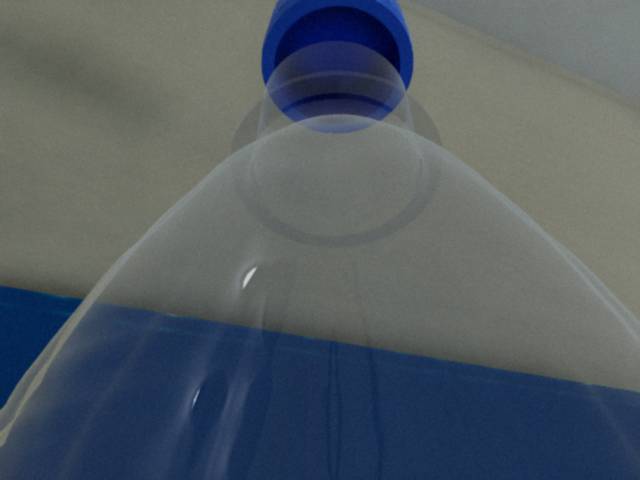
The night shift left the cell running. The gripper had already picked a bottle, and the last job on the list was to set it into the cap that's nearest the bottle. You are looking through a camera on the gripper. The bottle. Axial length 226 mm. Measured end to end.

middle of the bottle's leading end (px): [334, 111]
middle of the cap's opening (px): [337, 69]
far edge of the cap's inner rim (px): [337, 123]
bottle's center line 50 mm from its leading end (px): [342, 361]
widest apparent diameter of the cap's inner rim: 126 px
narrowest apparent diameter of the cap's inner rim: 118 px
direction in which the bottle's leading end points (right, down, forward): [0.00, -0.71, 0.71]
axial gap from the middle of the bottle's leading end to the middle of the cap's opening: 2.1 cm
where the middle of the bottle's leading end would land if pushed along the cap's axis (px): [334, 53]
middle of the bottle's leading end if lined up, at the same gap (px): [337, 127]

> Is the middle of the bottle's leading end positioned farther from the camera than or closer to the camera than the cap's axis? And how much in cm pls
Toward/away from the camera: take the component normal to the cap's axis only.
closer, 0.3 cm

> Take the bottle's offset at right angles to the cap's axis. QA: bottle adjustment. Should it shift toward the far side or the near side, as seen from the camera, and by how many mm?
Far side, 3 mm

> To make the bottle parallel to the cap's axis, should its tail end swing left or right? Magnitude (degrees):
left, 1°

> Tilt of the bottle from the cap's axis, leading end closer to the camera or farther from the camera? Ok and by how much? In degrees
farther, 1°

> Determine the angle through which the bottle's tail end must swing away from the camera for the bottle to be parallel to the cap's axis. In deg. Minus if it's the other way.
1
